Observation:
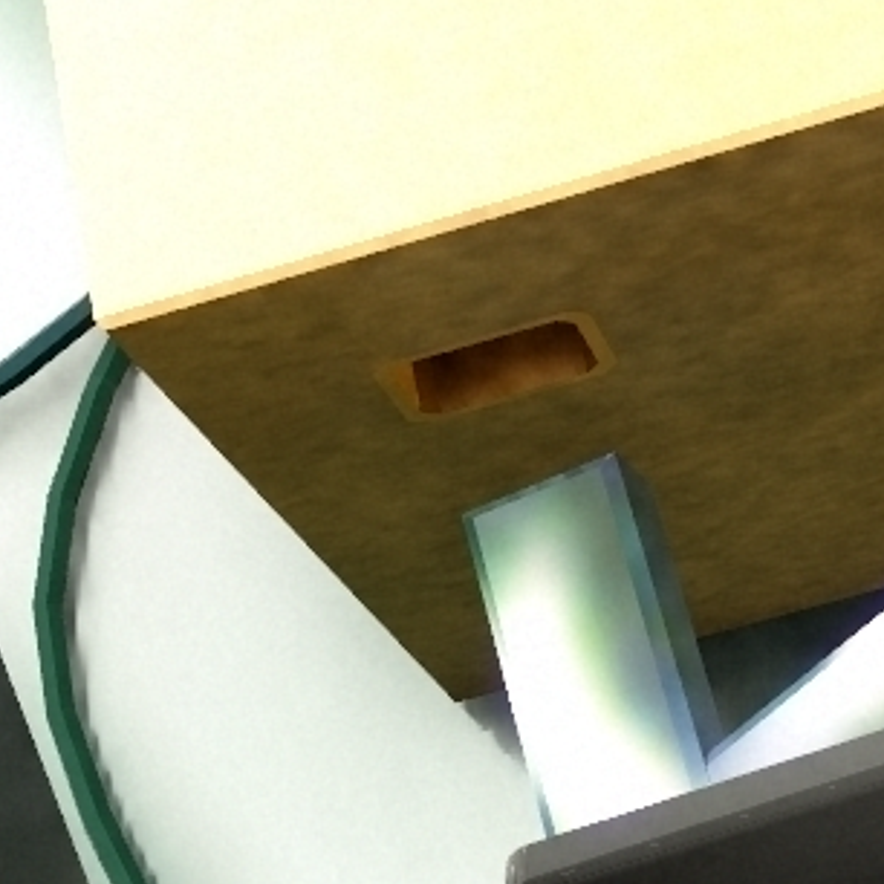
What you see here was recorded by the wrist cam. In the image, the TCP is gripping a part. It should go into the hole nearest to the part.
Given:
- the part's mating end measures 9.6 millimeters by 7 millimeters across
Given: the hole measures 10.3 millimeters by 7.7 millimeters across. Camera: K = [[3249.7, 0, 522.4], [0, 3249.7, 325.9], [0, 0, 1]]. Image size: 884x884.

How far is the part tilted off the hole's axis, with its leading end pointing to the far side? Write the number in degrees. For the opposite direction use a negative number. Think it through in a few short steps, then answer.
Leading end at [556, 494]
10 mm back along its center line: [593, 667]
If it were straight, that would be at [594, 668]
The difference has a component of 1.3 px to the near side
At about 6.17 px/mm, that's 1.3 / 6.17 = 0.2 mm
Its tail end leans asin(0.2 / 10) = 1° that way, so its leading end points to the far side
Answer: 1

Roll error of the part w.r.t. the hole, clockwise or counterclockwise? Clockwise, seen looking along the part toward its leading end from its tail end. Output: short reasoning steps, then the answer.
Across its leading end, its midline runs from [479, 521] to [634, 467]
Matched to the hole, that would run from [475, 517] to [637, 471]
So it's rolled about 9° counterclockwise
Answer: counterclockwise

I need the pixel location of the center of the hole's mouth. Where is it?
[496, 368]

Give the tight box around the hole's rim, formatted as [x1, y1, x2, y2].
[388, 316, 602, 418]

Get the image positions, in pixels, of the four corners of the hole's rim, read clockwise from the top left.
[388, 368], [571, 316], [602, 368], [425, 418]

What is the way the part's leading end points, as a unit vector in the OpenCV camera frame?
[-0.19, -0.88, 0.44]

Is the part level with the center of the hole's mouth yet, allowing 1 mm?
no

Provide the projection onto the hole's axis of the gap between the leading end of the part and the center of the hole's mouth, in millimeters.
7.7 mm

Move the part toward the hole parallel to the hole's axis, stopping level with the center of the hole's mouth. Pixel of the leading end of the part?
[528, 366]

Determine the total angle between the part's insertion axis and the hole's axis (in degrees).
1°
